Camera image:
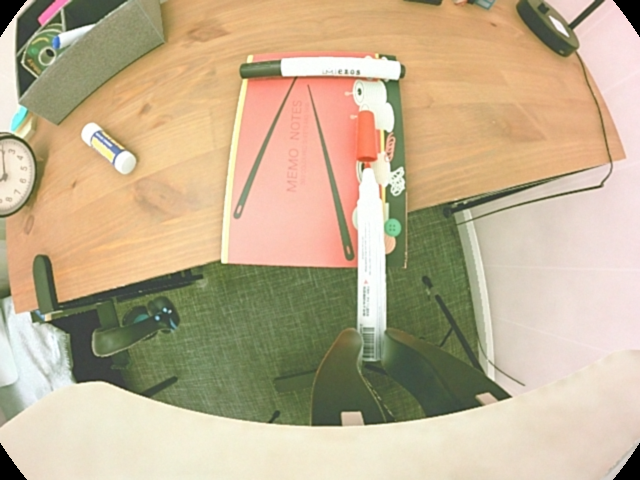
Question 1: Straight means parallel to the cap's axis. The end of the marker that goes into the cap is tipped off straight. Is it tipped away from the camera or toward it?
away

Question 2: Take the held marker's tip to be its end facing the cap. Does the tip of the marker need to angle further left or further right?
Further right

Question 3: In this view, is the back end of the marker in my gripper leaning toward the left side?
No

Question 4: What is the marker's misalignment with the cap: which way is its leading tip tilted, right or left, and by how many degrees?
Left, 2.6 degrees
